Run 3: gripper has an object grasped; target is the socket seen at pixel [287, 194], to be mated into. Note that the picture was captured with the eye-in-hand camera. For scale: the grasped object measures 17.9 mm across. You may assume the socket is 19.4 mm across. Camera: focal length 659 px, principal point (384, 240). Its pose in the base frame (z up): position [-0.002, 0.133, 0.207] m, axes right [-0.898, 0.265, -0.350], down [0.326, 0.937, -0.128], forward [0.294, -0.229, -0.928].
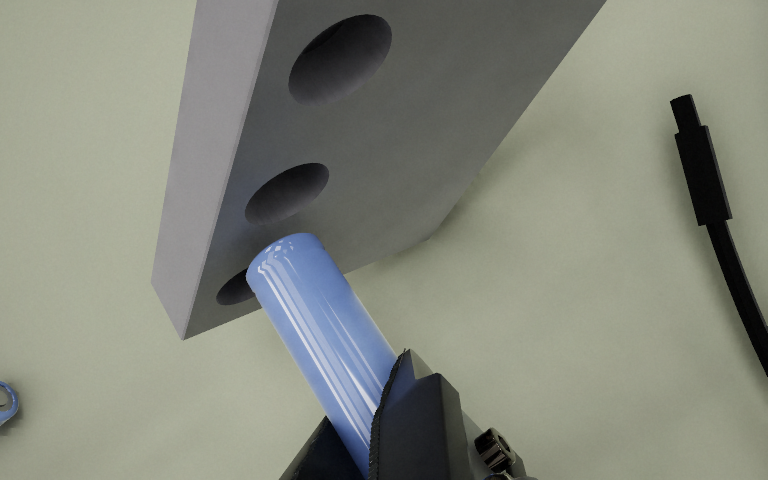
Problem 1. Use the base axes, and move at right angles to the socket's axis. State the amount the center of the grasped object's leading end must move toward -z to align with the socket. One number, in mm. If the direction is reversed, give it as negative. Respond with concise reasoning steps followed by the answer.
Move to the right ≈ 8.1 mm, along [-0.89, -0.30, -0.33]
Move further from the camera ≈ -12.5 mm, along [0.32, 0.11, -0.94]
z: 8.1 × -0.33 + -12.5 × -0.94 = 9.1 mm
Final answer: -9.1
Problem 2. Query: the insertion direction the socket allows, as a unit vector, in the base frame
[0.32, -0.95, 0.00]
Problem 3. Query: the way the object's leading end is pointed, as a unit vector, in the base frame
[0.35, -0.94, -0.06]
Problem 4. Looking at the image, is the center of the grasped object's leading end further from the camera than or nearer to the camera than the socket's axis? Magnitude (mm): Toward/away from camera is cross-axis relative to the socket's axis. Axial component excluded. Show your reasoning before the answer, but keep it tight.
Leading end at (281, 256), socket at (287, 194)
Gap along the axis ≈ 5.8 mm
Pushed straight in, it lands at (268, 236)
Its miss has a component of 24.9 px further from the camera
Scale that way ≈ 1.99 px/mm
Offset = 24.9 / 1.99 = 12.5 mm
Final answer: 12.5 mm further
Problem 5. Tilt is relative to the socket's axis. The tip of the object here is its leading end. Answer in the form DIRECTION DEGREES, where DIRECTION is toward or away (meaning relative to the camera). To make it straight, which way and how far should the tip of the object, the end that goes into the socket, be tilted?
toward 4
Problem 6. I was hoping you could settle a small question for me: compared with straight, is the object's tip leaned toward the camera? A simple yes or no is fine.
No
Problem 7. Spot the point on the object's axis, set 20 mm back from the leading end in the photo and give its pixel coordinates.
(327, 330)
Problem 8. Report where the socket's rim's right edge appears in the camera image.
(328, 170)
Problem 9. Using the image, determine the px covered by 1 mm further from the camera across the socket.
2.2
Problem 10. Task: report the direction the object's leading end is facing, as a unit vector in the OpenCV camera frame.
[-0.54, -0.76, 0.37]
